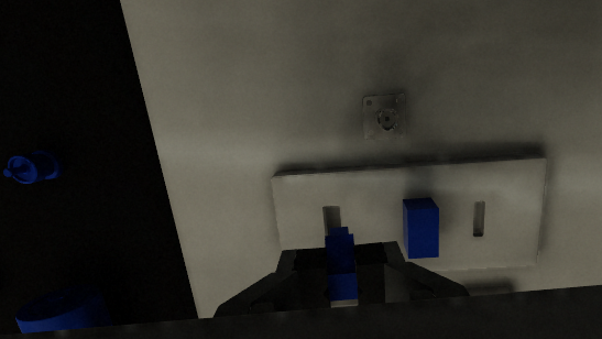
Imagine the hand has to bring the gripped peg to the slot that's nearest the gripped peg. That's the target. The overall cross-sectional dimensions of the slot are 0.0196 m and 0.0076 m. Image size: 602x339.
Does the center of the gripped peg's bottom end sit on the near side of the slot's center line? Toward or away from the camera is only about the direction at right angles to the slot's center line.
Yes
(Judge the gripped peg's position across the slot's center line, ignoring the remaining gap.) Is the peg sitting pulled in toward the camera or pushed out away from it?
Pulled in toward the camera, 1.0 mm.
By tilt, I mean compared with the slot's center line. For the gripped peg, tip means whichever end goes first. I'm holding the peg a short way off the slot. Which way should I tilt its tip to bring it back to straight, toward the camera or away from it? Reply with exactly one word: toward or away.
away
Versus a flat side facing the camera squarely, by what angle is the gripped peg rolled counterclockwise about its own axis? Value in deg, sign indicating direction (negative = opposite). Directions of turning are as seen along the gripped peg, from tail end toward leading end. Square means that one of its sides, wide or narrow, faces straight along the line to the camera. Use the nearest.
2
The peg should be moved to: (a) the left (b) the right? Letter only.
a
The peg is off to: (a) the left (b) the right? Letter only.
b
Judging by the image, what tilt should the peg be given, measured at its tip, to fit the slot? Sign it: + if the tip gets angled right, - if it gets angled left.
4°
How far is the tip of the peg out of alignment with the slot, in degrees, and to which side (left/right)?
4 degrees, left
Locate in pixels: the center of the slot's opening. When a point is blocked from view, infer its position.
x=332, y=226
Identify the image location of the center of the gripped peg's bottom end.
x=341, y=249
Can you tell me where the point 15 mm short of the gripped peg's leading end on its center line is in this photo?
x=342, y=270
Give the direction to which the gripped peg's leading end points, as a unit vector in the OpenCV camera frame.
[-0.04, -0.39, 0.92]
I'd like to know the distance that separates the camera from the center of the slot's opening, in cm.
15.8 cm
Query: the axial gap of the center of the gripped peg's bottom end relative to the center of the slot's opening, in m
0.0253
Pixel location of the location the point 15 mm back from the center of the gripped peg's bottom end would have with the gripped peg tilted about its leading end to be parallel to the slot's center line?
x=339, y=267
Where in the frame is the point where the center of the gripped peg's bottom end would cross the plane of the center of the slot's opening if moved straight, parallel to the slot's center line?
x=343, y=226
